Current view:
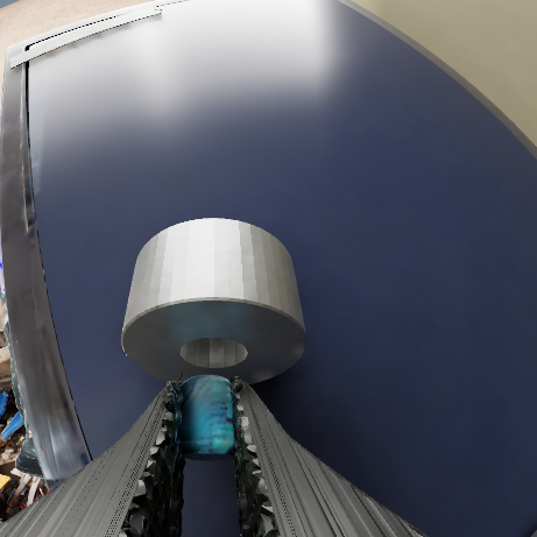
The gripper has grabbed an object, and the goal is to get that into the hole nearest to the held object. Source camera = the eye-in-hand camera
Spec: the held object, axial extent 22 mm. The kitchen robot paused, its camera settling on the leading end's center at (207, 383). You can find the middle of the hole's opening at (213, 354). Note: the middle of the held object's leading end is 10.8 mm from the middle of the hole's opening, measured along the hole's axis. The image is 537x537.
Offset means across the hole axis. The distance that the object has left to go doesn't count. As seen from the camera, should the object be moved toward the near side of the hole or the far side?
far

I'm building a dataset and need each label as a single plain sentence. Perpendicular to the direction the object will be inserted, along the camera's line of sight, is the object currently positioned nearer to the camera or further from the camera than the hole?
It is positioned nearer to the camera.

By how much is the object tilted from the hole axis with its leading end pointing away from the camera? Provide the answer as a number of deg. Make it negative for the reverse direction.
+0.5

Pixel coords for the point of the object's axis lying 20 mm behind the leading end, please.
(207, 449)

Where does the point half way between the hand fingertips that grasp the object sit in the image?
(207, 397)

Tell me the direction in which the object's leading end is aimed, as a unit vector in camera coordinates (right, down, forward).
[0.00, -0.69, 0.72]

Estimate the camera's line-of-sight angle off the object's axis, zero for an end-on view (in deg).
66.4 deg

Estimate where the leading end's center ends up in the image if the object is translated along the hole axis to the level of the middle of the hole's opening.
(208, 351)
